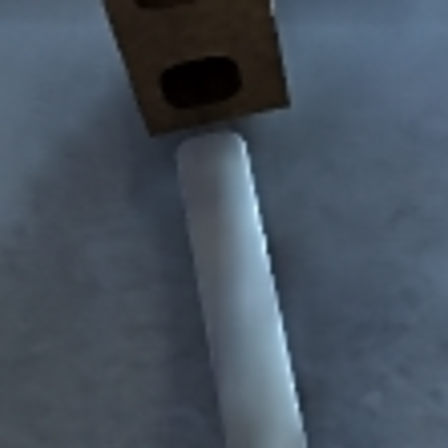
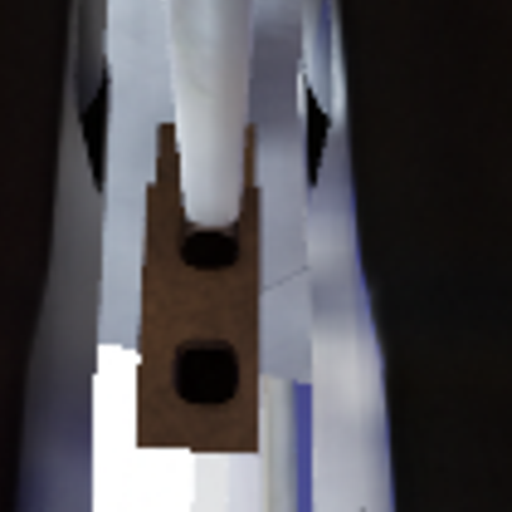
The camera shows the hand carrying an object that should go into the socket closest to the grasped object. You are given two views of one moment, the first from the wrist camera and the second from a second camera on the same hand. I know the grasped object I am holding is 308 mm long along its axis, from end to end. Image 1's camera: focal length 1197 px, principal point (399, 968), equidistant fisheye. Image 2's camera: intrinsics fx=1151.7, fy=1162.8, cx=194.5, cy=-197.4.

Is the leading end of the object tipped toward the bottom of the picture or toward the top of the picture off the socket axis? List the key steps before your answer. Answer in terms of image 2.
Leading end at (212, 202)
50 mm back along its center line: (211, 115)
If it were straight, that would be at (211, 148)
The difference has a component of 33.2 px toward the top of the picture
At about 6.38 px/mm, that's 33.2 / 6.38 = 5.2 mm
Its rear end leans asin(5.2 / 50) = 6° that way, so its leading end points toward the bottom of the picture
Final answer: down

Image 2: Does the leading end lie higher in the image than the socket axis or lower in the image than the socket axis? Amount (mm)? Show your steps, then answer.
Leading end at (212, 202), socket at (209, 238)
Gap along the axis ≈ 10.2 mm
Pushed straight in, it lands at (212, 211)
Its miss has a component of 27.4 px toward the top of the picture
Scale that way ≈ 5.2 px/mm
Offset = 27.4 / 5.2 = 5.3 mm
Final answer: higher, 5.3 mm

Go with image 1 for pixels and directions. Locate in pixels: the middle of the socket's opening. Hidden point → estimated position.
(200, 83)

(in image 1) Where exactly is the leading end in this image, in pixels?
(209, 146)

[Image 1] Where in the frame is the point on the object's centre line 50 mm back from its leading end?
(261, 410)

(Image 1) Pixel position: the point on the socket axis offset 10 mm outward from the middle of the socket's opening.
(207, 123)

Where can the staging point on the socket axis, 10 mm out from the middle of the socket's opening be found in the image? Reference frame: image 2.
(208, 231)

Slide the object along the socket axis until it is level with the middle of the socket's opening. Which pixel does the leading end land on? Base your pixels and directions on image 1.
(202, 104)

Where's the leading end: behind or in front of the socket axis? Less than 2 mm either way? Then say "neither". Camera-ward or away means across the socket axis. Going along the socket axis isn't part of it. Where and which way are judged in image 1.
behind
